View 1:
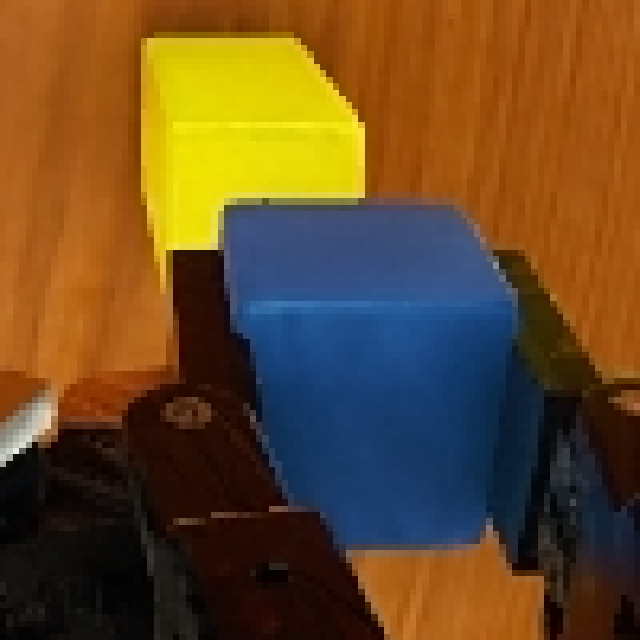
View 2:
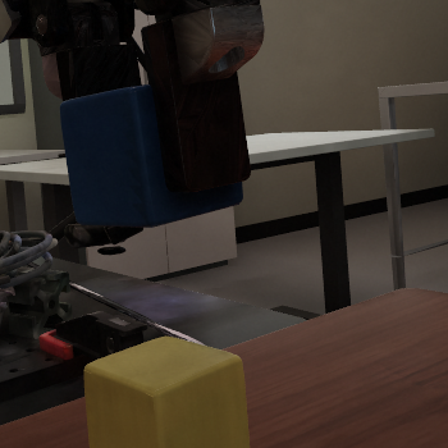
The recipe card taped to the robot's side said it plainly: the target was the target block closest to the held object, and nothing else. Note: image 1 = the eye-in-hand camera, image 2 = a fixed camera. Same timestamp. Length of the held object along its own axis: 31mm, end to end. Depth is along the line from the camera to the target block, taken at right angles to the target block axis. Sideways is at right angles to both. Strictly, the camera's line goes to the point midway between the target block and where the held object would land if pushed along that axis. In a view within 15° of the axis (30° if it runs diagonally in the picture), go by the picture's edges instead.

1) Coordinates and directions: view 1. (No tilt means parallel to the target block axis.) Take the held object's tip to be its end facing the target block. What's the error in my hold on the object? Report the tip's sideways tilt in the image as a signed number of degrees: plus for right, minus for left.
4°

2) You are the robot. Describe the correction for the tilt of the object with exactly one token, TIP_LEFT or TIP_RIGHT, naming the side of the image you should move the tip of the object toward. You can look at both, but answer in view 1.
TIP_LEFT

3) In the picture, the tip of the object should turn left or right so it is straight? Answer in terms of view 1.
left

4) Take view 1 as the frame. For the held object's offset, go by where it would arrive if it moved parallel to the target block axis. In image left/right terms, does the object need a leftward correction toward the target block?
Yes
